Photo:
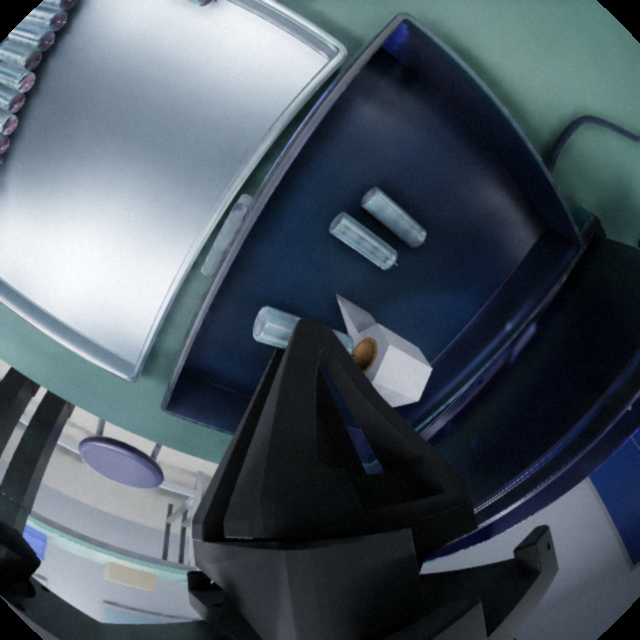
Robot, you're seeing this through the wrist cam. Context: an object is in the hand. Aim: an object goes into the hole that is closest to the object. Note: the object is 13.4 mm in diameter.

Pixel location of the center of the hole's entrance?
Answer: (362, 356)
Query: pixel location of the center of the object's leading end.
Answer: (352, 352)
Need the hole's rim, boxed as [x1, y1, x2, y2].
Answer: [351, 340, 374, 372]
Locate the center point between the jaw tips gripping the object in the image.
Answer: (303, 335)
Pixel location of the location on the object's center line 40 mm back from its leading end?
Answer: (270, 326)
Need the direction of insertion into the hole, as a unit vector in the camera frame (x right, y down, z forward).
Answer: [0.80, 0.43, 0.42]
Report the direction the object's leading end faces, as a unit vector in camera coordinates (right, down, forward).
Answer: [0.82, 0.30, 0.48]
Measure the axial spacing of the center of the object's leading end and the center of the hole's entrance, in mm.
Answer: 4.5 mm
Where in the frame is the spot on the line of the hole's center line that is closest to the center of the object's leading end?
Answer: (355, 352)
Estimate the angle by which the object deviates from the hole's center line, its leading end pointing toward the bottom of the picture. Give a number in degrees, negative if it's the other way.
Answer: -7
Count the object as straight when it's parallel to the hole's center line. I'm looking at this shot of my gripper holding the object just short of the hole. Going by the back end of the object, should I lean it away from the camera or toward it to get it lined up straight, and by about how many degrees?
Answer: Away from the camera, 4°
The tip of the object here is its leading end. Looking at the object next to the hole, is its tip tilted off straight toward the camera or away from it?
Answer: Its tip is tilted off away from the camera.
